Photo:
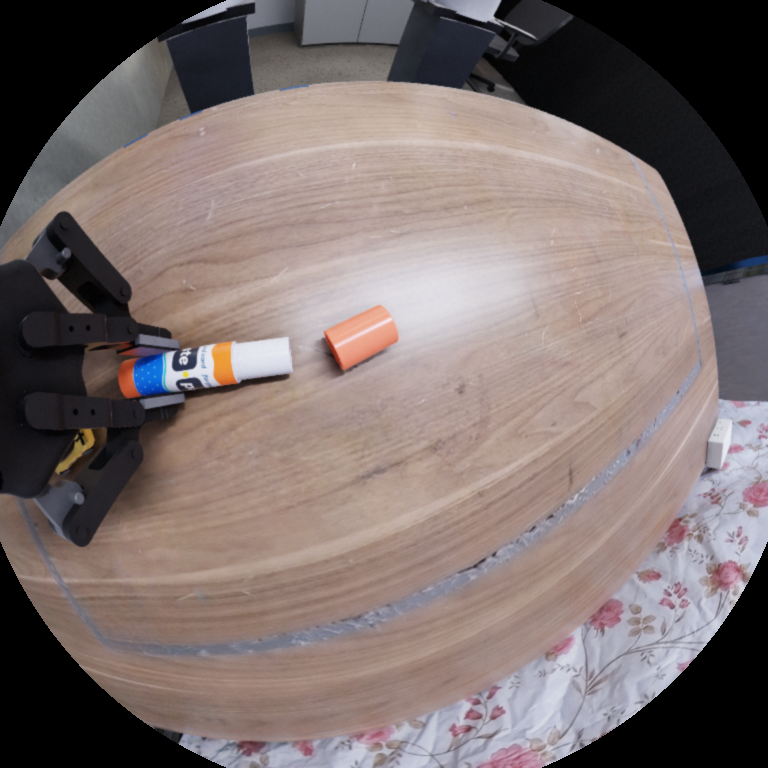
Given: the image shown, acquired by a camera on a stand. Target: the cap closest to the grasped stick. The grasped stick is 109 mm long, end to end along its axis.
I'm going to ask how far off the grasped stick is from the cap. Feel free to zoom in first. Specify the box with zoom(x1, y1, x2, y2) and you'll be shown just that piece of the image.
zoom(130, 250, 360, 480)
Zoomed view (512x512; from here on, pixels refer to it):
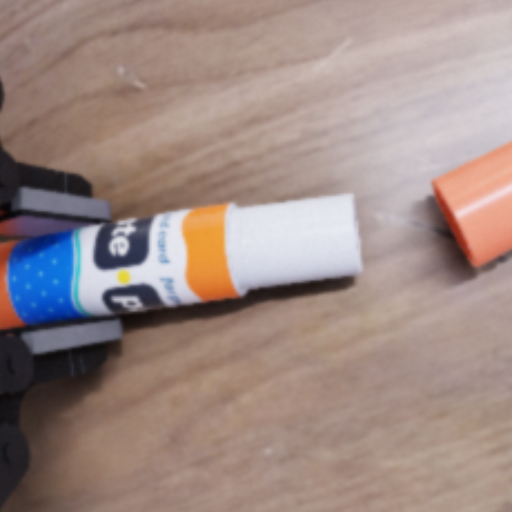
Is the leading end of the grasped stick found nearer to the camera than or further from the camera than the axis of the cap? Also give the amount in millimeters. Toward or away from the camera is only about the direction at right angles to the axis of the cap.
Can't tell exactly from this view: probably between 17 mm nearer and 9 mm further. A closer look or another angle would help.
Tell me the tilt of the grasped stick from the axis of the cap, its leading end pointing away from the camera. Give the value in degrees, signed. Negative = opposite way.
1
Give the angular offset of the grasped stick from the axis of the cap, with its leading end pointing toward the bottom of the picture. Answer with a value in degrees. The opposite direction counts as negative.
21
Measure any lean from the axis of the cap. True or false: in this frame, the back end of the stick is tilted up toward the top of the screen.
True
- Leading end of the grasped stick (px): (357, 233)
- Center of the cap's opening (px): (453, 224)
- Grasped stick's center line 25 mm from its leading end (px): (262, 246)
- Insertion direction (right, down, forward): [0.86, -0.47, 0.19]
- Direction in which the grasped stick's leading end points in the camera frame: [0.95, -0.13, 0.27]
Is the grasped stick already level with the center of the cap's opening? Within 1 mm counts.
No
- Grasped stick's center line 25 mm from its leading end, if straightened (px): (273, 280)
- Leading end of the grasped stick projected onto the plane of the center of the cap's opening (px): (435, 192)
